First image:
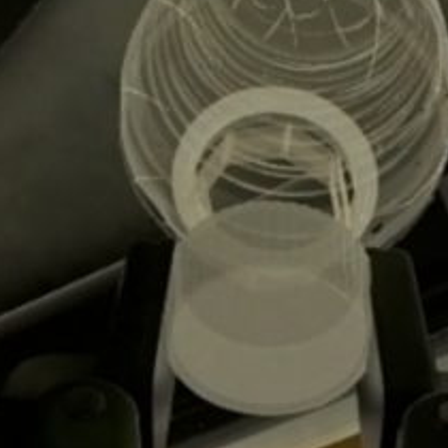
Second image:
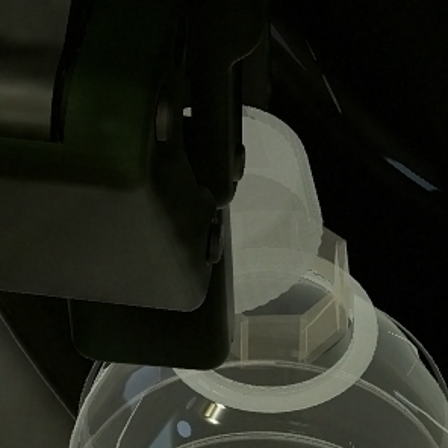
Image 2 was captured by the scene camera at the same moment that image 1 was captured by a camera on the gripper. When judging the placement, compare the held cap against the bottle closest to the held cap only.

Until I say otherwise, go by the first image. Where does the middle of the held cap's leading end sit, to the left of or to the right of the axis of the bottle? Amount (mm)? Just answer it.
1.8 mm right

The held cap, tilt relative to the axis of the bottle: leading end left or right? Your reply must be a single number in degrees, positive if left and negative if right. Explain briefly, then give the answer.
Leading end at (270,282)
10 mm back along its center line: (269,329)
If it were straight, that would be at (264,318)
The difference has a component of 6.8 px right
At about 7.45 px/mm, that's 6.8 / 7.45 = 0.9 mm
Its rear end leans asin(0.9 / 10) = 5° that way, so its leading end points left
Answer: 5

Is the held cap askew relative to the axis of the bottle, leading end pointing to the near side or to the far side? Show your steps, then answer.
Leading end at (270,282)
10 mm back along its center line: (269,329)
If it were straight, that would be at (264,318)
The difference has a component of 9.9 px to the far side
At about 6.2 px/mm, that's 9.9 / 6.2 = 1.6 mm
Its rear end leans asin(1.6 / 10) = 9° that way, so its leading end points to the near side
Answer: Near side

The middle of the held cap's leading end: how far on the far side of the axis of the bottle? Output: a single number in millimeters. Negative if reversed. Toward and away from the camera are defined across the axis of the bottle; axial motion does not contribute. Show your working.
The first image: leading end at (270,282), bottle at (267,222)
The second image: leading end at (221,238), bottle at (270,264)
Let g be the gap along the axis, d the offset away from the first image's camera, and s the offset to the right in the first image
s ≈ 1.8 mm
In the first image it looks 8.4 mm out along the axis: 0.46 g + 0.89 d - 0.01 s = 8.4
In the second image it looks 3.5 mm out along the axis: 0.7 g + 0.18 d - 0.7 s = 3.5
Solving: g = 5.0 mm, d = 6.9 mm
Answer: 6.9
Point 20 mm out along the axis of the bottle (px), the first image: (255,292)
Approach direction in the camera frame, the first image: [0.08, -0.27, 0.96]
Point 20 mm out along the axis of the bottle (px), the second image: (273,163)
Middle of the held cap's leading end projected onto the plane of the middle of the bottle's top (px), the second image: (221,263)
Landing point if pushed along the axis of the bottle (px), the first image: (272,265)

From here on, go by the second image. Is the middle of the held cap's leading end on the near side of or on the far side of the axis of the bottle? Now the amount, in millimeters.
0.1 mm to the far side
